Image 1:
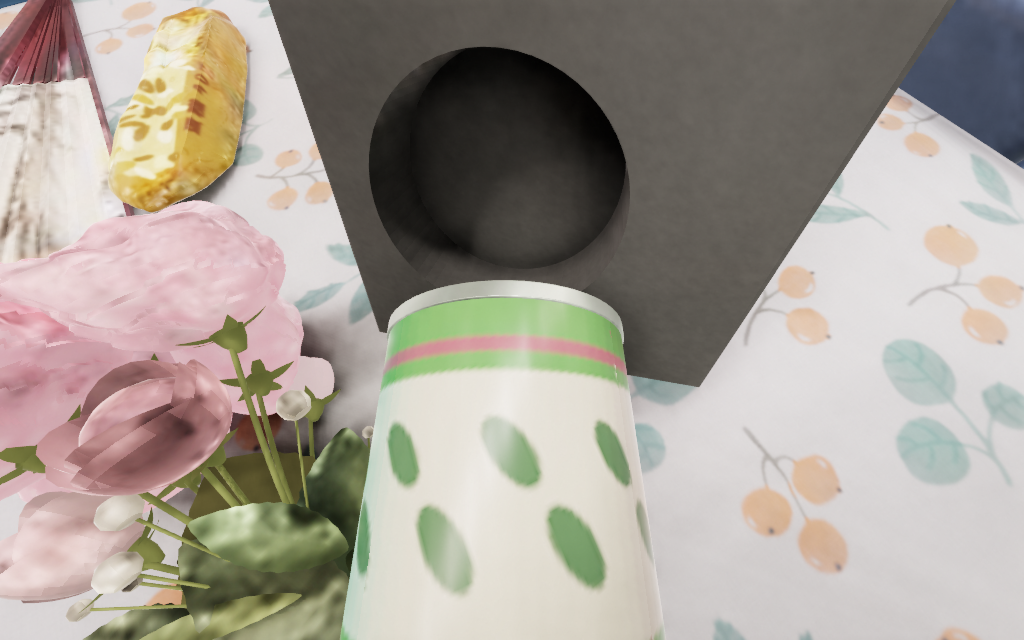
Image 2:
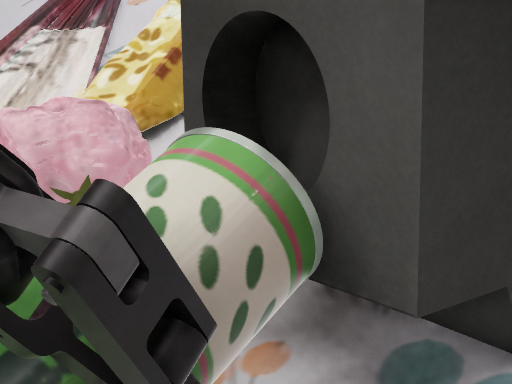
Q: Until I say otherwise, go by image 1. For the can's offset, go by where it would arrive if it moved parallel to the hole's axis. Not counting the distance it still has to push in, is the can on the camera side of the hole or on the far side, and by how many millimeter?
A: On the far side, 27.7 mm.
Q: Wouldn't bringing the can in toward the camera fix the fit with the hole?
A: Yes
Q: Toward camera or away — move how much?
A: 27.7 mm toward the camera.
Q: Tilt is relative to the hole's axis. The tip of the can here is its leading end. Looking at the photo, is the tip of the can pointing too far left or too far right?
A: It's pointing too far left.
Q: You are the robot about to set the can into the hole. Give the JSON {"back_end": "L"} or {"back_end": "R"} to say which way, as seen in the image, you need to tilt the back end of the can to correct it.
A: {"back_end": "L"}
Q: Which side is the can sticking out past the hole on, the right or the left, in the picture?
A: right
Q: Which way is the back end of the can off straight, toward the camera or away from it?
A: Away from the camera, by 18°.
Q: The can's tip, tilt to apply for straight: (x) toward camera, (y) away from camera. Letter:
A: y
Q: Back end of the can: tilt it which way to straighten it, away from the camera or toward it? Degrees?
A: Toward the camera, 18°
